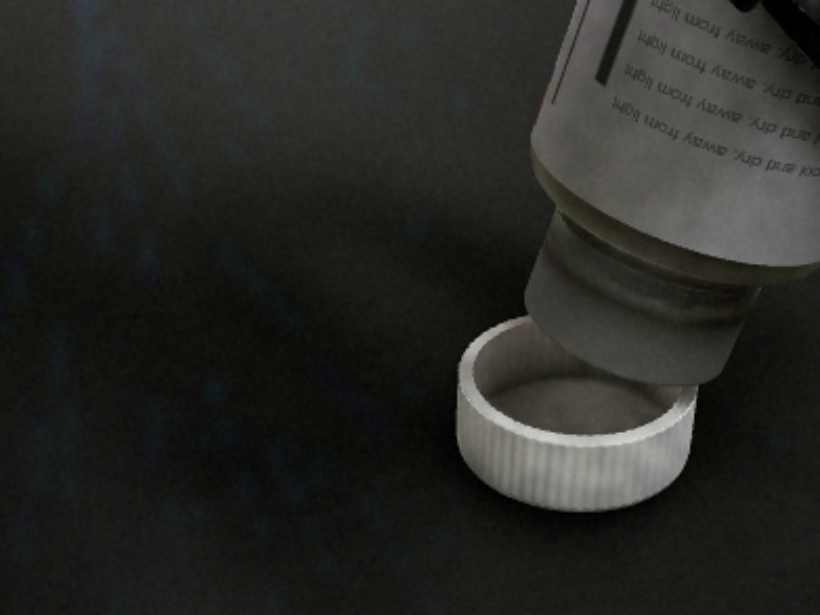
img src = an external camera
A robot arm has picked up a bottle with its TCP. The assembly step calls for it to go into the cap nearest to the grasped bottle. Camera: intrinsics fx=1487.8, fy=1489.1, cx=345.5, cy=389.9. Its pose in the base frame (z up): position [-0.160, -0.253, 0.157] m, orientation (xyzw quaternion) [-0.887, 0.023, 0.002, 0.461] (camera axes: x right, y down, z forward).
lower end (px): [624, 325]
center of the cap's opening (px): [577, 373]
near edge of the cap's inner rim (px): [570, 435]
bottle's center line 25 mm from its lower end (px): [680, 192]
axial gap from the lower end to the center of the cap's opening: 7.6 mm
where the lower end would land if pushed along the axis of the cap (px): [620, 363]
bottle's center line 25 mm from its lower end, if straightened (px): [637, 190]

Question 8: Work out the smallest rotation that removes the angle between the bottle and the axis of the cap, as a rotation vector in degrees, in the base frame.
[1, -16, 0]

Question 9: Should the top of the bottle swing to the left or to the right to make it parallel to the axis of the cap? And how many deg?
15° left

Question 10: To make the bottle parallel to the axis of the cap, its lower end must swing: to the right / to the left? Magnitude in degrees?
15° right

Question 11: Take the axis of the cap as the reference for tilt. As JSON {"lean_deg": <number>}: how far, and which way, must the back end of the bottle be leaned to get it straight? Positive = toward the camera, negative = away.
{"lean_deg": 5}

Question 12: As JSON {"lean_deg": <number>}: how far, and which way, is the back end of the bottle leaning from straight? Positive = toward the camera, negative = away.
{"lean_deg": -5}

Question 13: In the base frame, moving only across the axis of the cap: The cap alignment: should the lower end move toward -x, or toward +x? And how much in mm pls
7.8 mm -x

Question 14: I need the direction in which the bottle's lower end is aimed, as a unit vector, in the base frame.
[-0.28, -0.02, -0.96]

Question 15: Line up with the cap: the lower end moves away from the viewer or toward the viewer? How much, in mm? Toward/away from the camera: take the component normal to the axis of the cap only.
4.0 mm toward

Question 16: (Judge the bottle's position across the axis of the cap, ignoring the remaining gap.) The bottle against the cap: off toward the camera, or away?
away
